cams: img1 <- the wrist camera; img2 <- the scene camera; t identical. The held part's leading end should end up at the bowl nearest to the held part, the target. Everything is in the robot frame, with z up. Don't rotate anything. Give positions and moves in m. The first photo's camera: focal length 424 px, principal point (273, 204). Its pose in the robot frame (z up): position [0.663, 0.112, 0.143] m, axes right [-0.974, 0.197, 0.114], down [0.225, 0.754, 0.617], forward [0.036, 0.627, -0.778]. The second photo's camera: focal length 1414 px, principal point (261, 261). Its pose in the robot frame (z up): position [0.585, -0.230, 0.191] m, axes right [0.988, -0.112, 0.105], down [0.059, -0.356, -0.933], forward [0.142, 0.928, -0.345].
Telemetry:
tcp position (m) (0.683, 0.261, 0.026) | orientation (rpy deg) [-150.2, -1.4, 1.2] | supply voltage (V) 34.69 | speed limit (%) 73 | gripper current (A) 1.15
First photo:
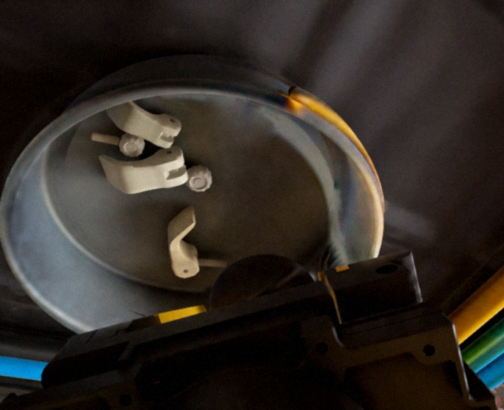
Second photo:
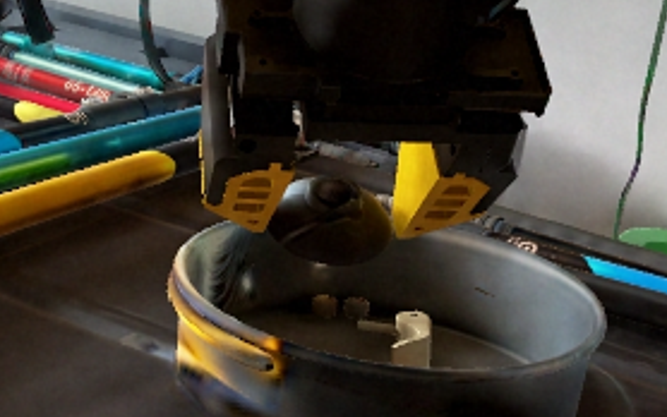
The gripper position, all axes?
(0.683, 0.261, 0.026)

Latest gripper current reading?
1.15 A

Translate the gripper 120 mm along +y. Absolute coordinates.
(0.683, 0.381, 0.026)
